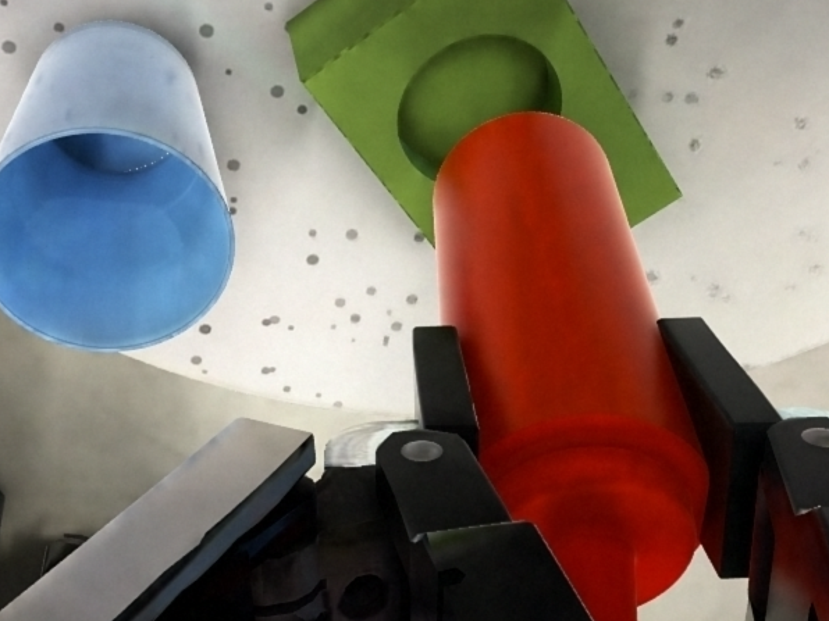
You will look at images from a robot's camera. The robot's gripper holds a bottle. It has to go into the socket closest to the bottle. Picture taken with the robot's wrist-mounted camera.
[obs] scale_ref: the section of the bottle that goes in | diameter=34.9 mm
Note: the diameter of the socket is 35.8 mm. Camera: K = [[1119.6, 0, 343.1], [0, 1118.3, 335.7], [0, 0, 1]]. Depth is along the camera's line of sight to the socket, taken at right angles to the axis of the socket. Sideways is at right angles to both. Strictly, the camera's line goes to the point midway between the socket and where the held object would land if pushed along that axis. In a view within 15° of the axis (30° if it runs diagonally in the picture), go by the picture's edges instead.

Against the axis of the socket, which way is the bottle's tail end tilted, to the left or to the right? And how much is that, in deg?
Left, 4 deg
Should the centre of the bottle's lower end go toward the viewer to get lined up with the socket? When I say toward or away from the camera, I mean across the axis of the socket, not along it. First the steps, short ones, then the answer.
Leading end at x=520, y=190, socket at x=479, y=114
Gap along the axis ≈ 29.2 mm
Pushed straight in, it lands at x=486, y=124
Its miss has a component of 11.9 px away from the viewer
Scale that way ≈ 4.12 px/mm
Offset = 11.9 / 4.12 = 2.9 mm
Answer: Yes
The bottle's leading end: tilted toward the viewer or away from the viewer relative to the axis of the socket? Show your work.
If it were straight, the bottle would be seen about 33° from end-on
It's seen about 29° from end-on
Its tail end leans 33 - 29 = 4° toward the viewer, so its leading end points away from the viewer
Answer: Away
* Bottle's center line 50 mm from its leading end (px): x=569, y=339
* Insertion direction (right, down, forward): [-0.13, -0.59, 0.80]
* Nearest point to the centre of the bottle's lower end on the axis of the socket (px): x=513, y=180
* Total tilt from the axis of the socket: 6 deg
